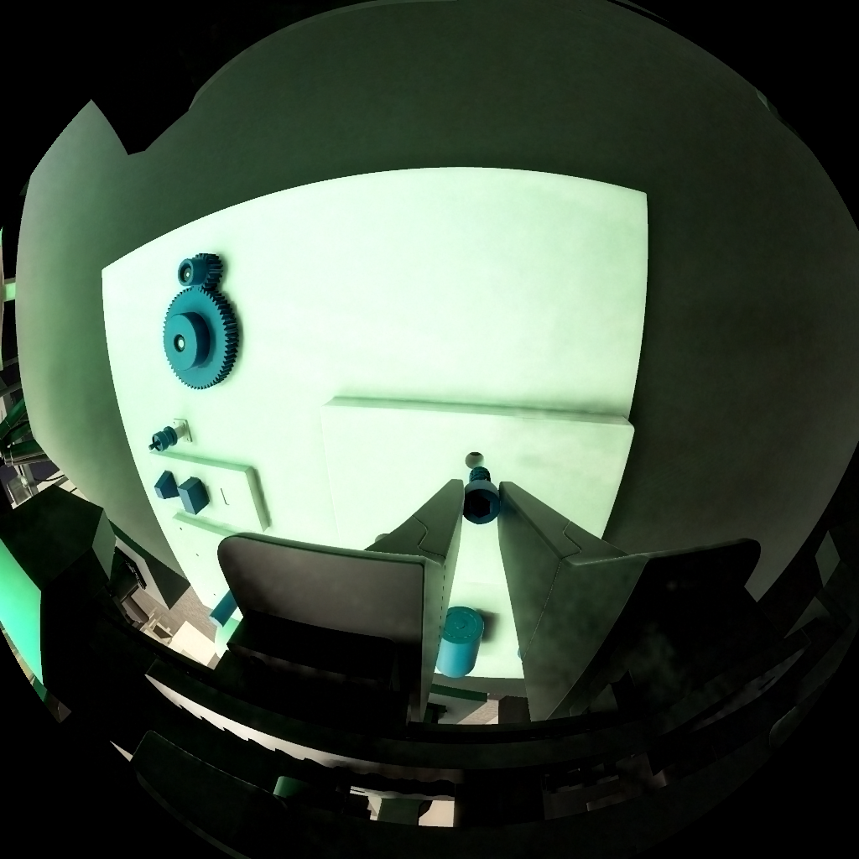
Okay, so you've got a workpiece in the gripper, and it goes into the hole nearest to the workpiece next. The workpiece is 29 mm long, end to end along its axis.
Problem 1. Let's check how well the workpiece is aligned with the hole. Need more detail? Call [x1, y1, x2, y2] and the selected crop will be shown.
[420, 400, 550, 530]
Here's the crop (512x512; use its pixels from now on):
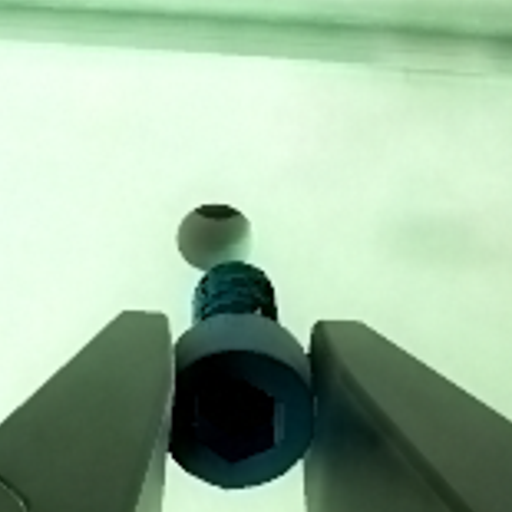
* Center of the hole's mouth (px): [215, 239]
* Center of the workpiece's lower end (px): [234, 297]
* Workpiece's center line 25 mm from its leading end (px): [234, 408]
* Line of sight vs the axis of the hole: 28°
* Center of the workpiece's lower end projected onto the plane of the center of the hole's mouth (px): [236, 204]

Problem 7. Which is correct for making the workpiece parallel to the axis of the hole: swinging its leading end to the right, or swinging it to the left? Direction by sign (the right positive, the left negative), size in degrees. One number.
0

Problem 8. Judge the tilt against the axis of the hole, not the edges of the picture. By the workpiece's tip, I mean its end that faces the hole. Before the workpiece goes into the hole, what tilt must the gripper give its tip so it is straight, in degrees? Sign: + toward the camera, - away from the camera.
+9°

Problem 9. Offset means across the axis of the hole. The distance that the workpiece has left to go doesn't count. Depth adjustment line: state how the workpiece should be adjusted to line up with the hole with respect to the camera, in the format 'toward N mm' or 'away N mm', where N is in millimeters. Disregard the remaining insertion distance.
away 4.6 mm

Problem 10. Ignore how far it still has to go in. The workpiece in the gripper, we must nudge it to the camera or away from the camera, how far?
Away from the camera, 4.6 mm.

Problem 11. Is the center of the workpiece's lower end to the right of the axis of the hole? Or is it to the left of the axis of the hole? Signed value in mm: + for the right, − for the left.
2.3
